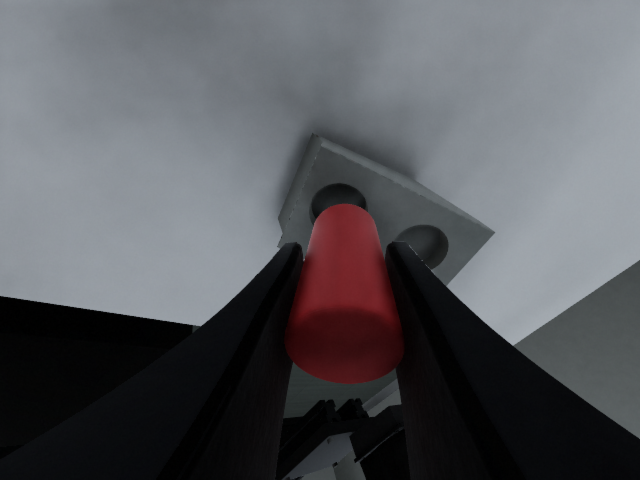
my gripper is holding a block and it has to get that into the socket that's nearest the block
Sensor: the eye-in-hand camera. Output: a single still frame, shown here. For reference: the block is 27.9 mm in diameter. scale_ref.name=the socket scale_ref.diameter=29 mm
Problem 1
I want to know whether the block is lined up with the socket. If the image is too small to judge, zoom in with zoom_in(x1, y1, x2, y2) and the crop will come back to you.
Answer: zoom_in(210, 150, 470, 410)
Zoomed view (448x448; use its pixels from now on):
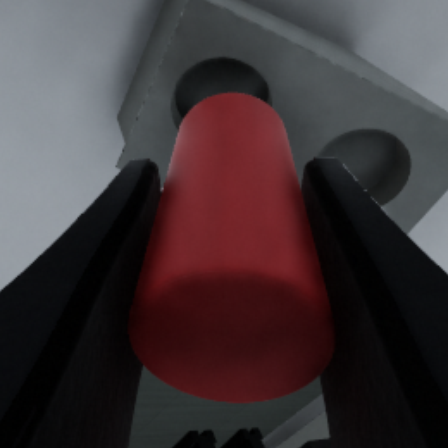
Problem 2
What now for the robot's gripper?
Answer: Tilt the block's tail end 2 deg towards the camera, pivoting on its leading end. Shift the block 3 mm left and 4 mm towards the camera. Then push it straight in.
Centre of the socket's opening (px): (220, 108)
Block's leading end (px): (231, 142)
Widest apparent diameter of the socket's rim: 101 px
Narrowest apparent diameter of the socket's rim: 95 px
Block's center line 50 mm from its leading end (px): (229, 295)
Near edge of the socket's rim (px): (219, 57)
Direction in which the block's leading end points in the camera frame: [0.10, -0.48, 0.87]
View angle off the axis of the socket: 20 deg
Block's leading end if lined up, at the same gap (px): (220, 127)
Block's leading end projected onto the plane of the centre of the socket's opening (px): (230, 121)
